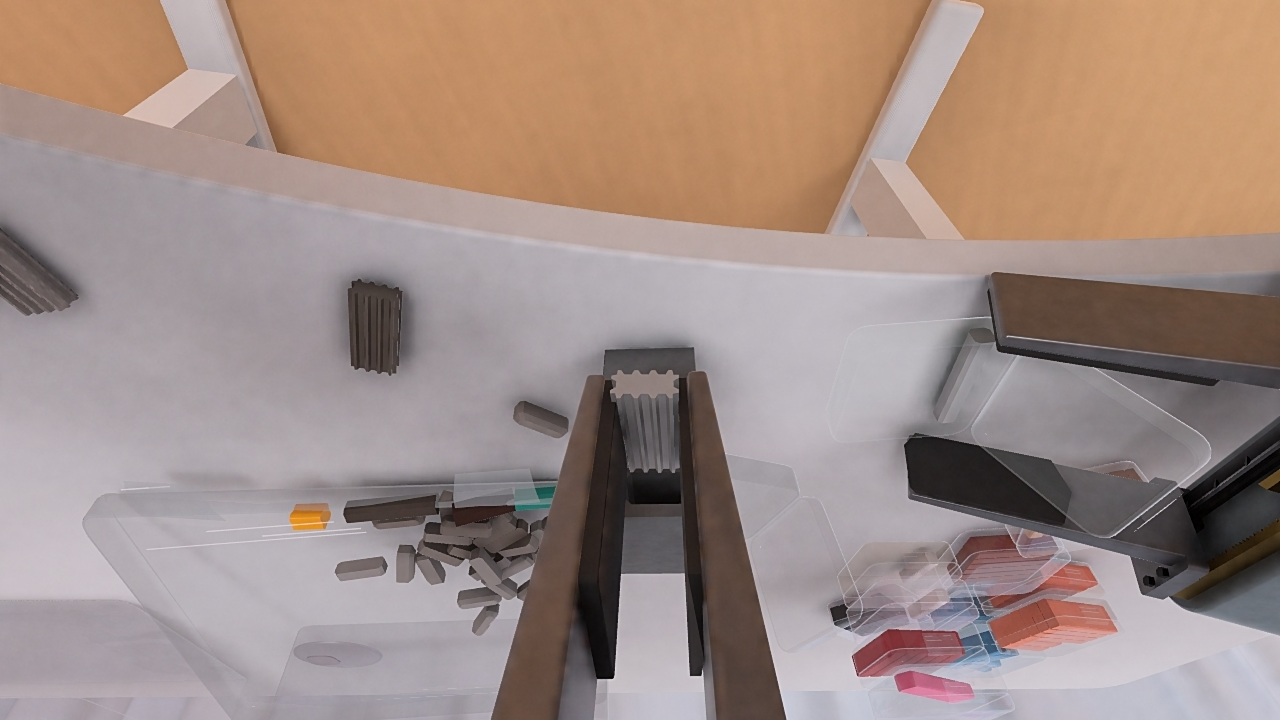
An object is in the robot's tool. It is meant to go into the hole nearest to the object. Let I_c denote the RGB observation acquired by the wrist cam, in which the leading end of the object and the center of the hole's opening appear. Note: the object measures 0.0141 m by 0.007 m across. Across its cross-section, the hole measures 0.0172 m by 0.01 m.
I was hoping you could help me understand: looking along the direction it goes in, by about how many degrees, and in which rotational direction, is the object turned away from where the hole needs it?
2° clockwise

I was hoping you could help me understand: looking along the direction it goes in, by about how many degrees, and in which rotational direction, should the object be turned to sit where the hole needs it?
2° counterclockwise

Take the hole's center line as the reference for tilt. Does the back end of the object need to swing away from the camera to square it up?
Yes

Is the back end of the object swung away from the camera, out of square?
No

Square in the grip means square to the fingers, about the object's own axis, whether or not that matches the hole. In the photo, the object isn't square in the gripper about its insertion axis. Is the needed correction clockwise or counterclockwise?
Counterclockwise

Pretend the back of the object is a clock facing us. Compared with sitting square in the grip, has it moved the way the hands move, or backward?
It has moved the way the hands move, 2°.
